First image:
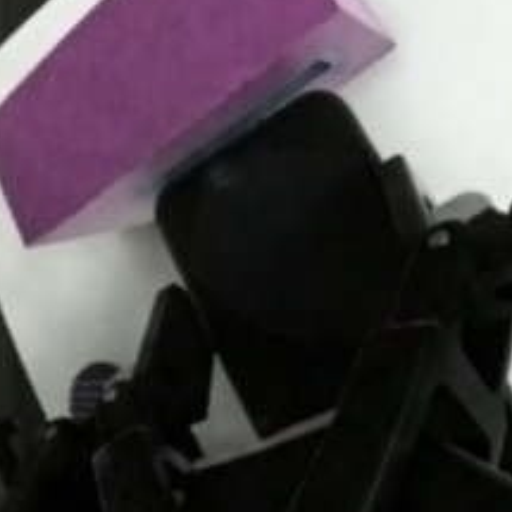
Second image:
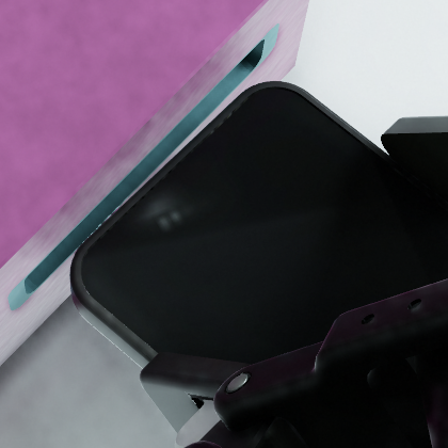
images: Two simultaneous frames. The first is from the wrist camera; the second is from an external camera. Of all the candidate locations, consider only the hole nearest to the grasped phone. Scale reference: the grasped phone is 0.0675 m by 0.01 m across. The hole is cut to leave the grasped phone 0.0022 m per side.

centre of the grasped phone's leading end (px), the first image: [237, 142]
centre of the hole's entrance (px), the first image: [231, 132]
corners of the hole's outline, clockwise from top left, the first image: [137, 192], [318, 59], [334, 64], [163, 189]
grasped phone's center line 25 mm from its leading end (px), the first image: [275, 216]
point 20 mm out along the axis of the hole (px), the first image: [264, 189]
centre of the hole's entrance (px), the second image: [146, 166]
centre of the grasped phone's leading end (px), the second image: [163, 174]
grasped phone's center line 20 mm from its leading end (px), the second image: [235, 233]
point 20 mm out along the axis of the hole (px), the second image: [218, 230]
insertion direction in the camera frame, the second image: [-0.74, -0.65, 0.15]
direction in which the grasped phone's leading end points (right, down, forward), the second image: [-0.75, -0.61, 0.26]
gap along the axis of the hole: 3.9 mm
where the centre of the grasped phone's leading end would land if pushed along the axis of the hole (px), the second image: [149, 162]
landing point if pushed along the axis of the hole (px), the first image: [230, 131]

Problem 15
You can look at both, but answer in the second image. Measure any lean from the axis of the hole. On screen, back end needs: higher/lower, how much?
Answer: Lower, 2°

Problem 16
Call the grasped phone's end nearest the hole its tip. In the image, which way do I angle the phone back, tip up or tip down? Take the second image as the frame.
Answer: Tip up

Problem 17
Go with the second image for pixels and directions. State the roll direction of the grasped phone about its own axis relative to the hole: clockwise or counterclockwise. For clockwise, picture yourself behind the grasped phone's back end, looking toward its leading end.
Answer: clockwise

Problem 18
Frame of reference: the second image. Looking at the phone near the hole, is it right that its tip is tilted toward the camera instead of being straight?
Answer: No

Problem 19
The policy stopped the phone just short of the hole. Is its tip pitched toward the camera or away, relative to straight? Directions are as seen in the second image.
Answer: Its tip is pitched away from the camera.
